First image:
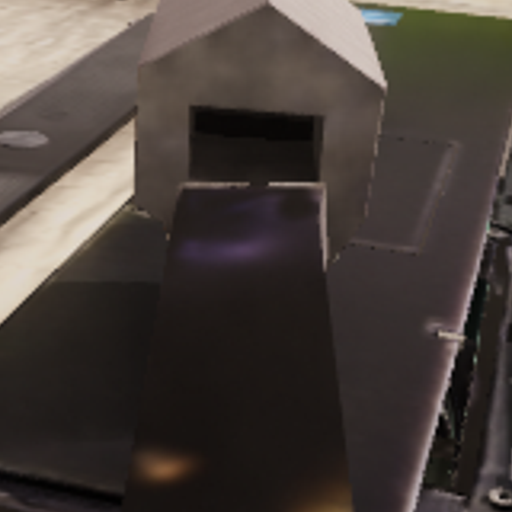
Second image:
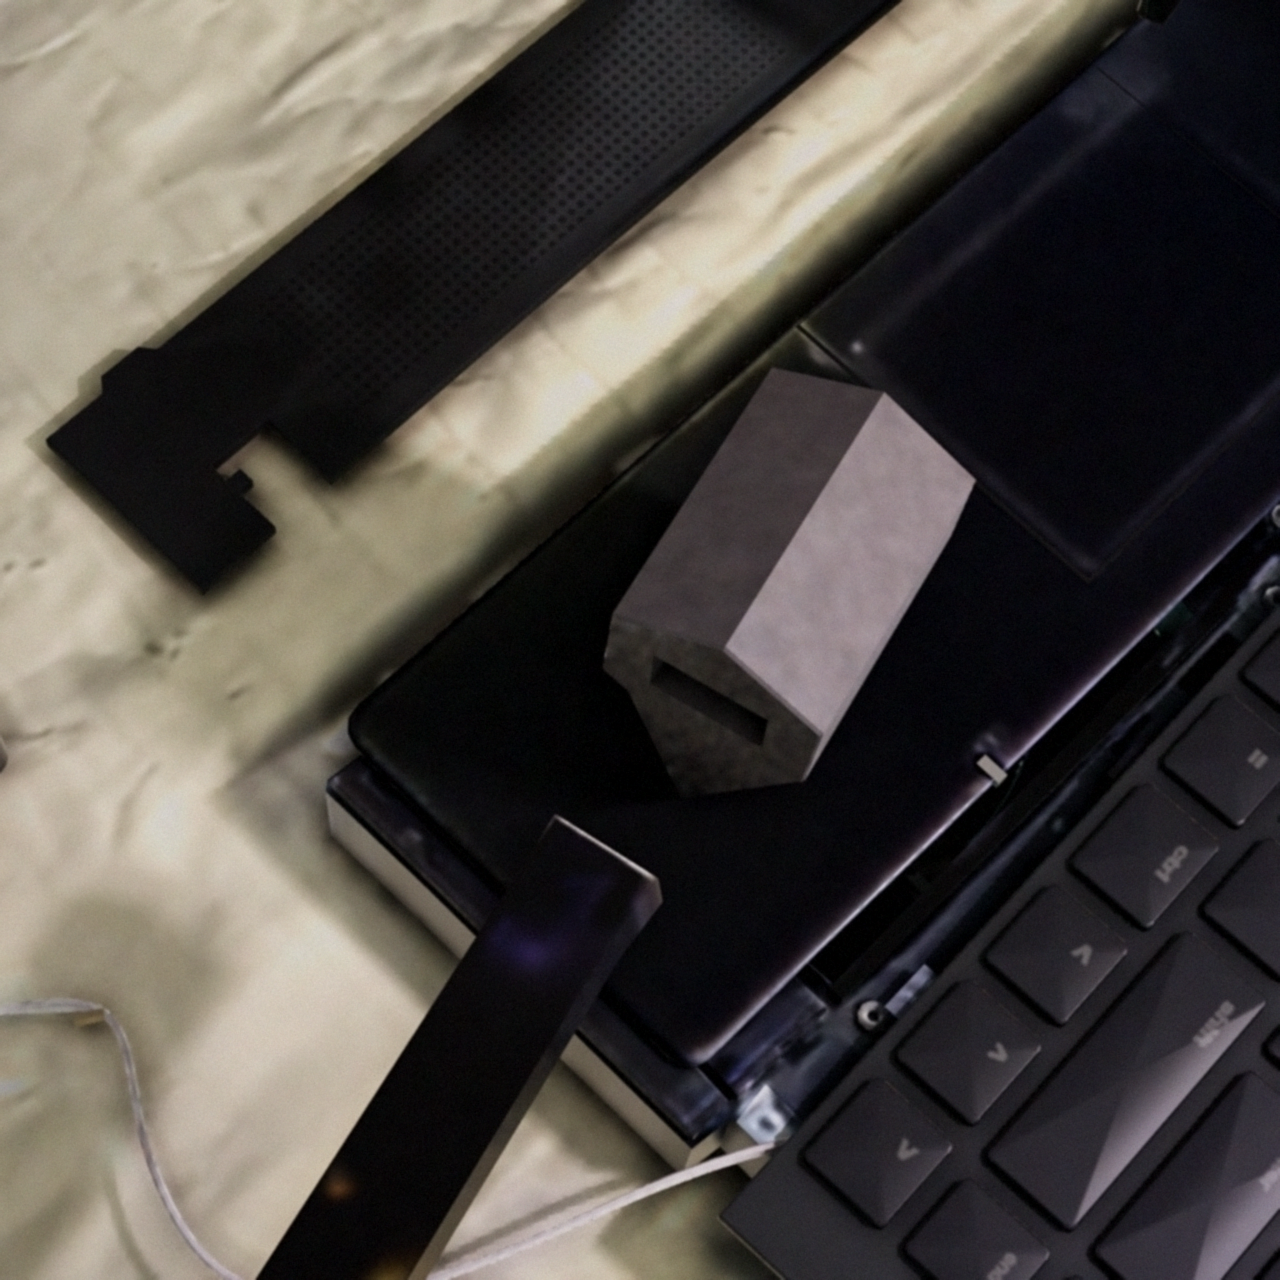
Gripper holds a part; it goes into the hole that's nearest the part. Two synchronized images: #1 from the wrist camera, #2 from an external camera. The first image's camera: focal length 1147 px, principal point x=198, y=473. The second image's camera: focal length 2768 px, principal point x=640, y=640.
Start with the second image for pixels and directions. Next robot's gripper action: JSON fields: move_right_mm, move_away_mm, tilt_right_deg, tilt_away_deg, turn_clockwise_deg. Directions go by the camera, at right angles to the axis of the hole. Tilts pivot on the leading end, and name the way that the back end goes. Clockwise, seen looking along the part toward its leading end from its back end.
{"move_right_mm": 0.2, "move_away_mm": 0.2, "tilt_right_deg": 0, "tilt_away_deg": -1, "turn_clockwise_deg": 7}
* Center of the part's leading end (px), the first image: x=254, y=217
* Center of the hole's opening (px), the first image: x=255, y=148
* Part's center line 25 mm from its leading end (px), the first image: x=250, y=317
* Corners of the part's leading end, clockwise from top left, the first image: x=179, y=185, x=327, y=180, x=327, y=249, x=183, y=253
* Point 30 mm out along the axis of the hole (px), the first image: x=255, y=232
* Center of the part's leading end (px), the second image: x=611, y=855
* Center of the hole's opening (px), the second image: x=708, y=701
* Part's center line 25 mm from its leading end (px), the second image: x=512, y=1011
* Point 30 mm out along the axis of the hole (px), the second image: x=597, y=880
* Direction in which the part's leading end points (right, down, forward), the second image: [0.51, -0.79, 0.34]
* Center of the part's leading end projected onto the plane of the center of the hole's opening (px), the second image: x=707, y=700
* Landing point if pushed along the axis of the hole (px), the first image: x=254, y=146
